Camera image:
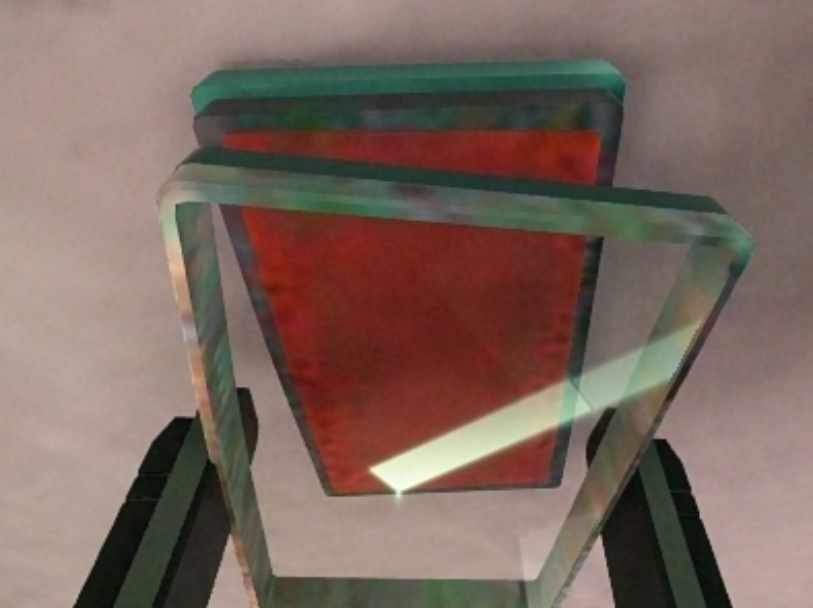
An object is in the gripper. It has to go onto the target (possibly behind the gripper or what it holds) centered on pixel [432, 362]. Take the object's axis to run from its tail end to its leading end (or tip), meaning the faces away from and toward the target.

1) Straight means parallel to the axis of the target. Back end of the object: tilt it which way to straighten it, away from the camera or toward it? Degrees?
Away from the camera, 2°
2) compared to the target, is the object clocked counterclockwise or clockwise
clockwise
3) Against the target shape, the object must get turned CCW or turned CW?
CCW
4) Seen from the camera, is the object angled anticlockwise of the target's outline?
No
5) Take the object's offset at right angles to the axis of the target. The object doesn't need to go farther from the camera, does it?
No, it doesn't.
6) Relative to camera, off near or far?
Far
